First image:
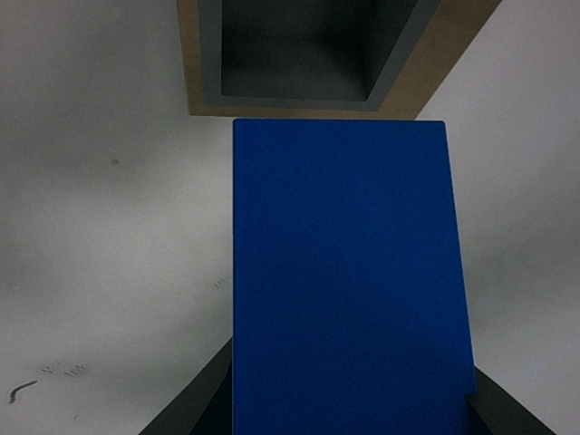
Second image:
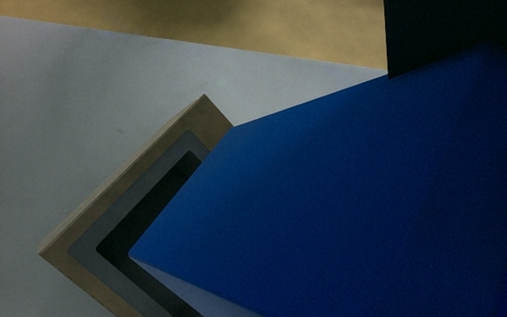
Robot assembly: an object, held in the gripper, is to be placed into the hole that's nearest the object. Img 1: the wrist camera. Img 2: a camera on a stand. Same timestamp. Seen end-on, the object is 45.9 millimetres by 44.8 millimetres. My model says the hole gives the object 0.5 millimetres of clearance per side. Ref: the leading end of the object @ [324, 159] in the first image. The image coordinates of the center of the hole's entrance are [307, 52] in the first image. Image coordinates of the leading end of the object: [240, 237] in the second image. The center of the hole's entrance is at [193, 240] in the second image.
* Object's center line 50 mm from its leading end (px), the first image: [335, 368]
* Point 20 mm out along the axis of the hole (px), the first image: [310, 118]
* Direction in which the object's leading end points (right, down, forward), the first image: [-0.03, -0.96, 0.26]
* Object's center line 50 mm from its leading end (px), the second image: [392, 259]
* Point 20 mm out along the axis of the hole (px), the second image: [217, 243]
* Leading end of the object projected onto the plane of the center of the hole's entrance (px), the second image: [198, 233]
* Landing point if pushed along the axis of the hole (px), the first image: [317, 52]
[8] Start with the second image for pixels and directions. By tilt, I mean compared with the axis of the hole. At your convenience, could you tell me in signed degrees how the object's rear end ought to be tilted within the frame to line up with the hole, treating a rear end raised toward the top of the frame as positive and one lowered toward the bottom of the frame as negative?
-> +2°
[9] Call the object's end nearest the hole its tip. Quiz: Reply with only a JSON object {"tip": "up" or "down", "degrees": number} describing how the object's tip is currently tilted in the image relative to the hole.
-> {"tip": "up", "degrees": 2}
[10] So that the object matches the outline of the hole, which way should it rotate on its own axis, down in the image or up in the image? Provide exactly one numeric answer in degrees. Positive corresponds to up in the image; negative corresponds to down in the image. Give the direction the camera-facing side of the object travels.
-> 3
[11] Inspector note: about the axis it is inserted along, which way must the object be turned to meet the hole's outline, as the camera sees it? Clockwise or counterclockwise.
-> clockwise
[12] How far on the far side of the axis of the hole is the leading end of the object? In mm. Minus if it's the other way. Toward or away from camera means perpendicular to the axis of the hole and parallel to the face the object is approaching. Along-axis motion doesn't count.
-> 1
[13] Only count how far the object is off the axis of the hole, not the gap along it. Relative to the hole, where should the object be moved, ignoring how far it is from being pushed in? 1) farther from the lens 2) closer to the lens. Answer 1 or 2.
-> 2
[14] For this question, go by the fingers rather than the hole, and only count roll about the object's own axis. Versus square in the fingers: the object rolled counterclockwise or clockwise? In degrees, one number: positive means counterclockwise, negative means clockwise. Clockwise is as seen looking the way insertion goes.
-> -11
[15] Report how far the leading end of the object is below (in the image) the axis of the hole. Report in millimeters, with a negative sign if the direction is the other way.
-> -2
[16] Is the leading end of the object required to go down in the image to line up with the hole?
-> Yes
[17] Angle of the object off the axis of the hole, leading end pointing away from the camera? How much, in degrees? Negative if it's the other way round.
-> -3
